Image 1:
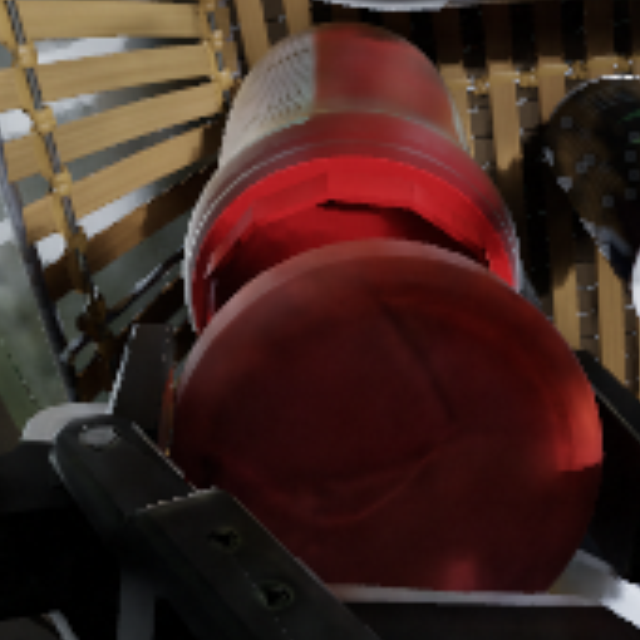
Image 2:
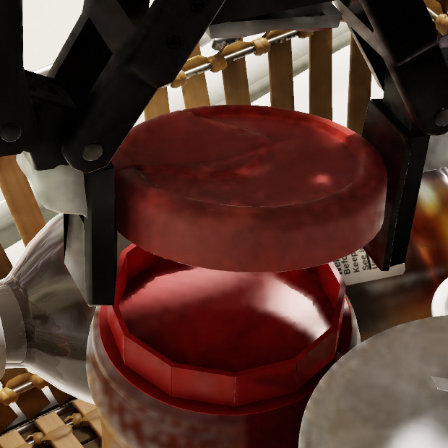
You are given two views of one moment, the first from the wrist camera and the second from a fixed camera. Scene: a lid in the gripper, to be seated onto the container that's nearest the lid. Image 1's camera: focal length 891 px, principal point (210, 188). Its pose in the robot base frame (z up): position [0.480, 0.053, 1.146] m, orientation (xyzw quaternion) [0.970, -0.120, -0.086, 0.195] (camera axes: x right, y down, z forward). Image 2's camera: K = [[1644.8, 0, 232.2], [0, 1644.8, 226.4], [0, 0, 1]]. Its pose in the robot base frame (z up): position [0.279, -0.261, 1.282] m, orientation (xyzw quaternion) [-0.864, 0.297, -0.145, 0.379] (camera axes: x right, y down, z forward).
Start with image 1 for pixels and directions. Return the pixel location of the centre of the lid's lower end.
(373, 434)

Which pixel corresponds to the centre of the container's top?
(350, 333)

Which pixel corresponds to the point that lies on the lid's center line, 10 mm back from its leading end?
(384, 463)

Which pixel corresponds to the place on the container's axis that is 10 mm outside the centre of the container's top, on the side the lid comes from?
(351, 364)

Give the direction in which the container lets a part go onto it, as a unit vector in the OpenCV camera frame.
[0.12, -0.40, 0.91]

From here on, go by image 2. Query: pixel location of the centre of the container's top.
(226, 288)

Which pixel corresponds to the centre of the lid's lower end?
(244, 207)

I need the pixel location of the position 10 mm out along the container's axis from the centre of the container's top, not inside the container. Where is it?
(227, 258)

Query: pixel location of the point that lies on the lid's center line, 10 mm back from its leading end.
(246, 168)

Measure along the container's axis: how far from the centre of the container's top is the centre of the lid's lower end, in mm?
26.8 mm

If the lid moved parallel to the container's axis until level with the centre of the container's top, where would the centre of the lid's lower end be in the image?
(241, 289)

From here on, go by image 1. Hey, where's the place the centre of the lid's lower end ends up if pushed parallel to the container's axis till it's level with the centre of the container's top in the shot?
(366, 342)

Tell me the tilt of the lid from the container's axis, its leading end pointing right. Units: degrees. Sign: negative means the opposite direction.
-8

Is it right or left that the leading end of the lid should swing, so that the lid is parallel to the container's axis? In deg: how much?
8° right

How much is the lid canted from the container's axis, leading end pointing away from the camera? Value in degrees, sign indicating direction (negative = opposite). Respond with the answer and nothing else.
13

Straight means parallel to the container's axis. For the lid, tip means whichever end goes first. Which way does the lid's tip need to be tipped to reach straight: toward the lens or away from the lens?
Toward the lens, by 13°.

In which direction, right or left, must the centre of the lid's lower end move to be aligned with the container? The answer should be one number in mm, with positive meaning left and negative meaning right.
2.9

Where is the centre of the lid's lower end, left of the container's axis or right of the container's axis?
right

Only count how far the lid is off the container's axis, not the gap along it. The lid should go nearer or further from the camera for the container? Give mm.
Nearer, 2.0 mm.

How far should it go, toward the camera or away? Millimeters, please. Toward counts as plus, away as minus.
+2.0 mm
